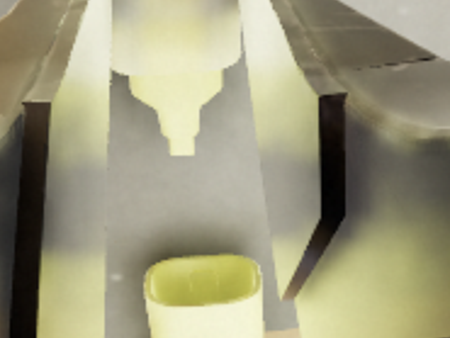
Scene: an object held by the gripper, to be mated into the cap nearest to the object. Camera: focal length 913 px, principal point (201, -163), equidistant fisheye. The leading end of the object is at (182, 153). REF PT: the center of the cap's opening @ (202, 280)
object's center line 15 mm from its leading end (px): (176, 88)
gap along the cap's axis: 30.8 mm
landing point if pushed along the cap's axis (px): (193, 271)
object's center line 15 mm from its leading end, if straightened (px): (176, 86)

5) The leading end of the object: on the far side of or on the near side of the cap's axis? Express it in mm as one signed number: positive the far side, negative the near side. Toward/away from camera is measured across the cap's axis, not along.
2.9

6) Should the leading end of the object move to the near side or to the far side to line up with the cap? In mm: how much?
2.9 mm to the near side

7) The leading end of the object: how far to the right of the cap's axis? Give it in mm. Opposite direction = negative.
-1.7

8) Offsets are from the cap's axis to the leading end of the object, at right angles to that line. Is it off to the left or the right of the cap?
left

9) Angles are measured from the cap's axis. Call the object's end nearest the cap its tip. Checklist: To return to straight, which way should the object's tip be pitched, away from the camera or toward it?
The tip should be pitched 3° toward the camera.

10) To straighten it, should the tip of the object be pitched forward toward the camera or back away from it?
The tip should be pitched forward toward the camera.
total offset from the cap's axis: 3.3 mm
